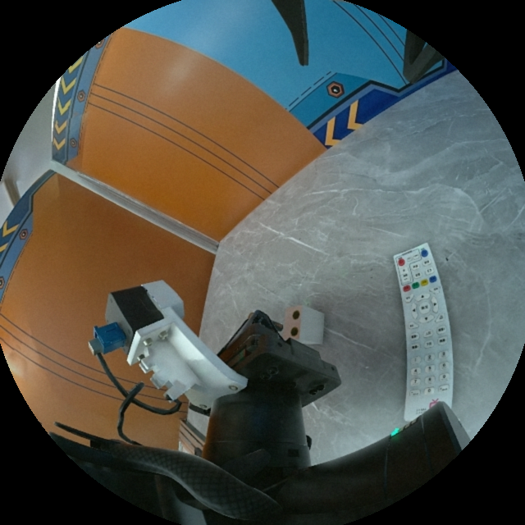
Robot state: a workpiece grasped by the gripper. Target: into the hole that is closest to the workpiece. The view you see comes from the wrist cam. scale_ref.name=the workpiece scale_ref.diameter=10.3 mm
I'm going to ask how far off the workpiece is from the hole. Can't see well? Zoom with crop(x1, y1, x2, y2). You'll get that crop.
crop(230, 280, 330, 380)
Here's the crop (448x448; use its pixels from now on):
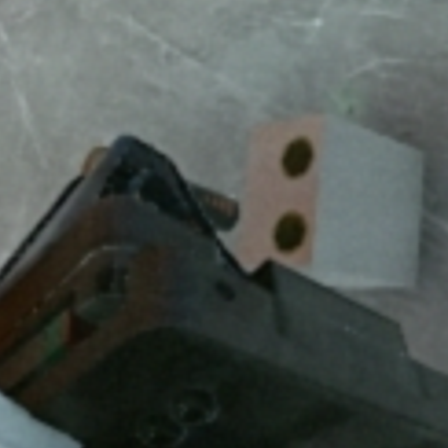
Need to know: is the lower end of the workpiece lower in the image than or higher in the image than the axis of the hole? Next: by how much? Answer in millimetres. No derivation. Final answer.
Higher, 0.4 mm
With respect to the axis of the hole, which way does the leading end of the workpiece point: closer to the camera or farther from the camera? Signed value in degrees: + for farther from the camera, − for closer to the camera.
-2
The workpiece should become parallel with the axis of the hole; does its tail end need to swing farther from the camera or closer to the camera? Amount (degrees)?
Closer, 2°
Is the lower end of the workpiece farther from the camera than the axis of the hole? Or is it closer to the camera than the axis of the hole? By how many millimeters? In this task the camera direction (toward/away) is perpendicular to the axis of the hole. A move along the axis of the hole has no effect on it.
Farther, 0.2 mm
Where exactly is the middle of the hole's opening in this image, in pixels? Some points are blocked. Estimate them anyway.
[289, 232]
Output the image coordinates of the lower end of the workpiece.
[228, 215]
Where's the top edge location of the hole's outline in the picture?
[294, 213]
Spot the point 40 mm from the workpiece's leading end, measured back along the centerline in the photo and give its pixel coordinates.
[104, 170]
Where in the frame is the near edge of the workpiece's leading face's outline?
[241, 218]
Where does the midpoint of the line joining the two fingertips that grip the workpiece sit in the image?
[128, 172]
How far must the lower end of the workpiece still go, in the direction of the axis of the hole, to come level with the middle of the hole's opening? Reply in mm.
23.8 mm
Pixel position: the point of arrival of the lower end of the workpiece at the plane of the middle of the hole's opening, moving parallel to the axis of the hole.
[289, 231]
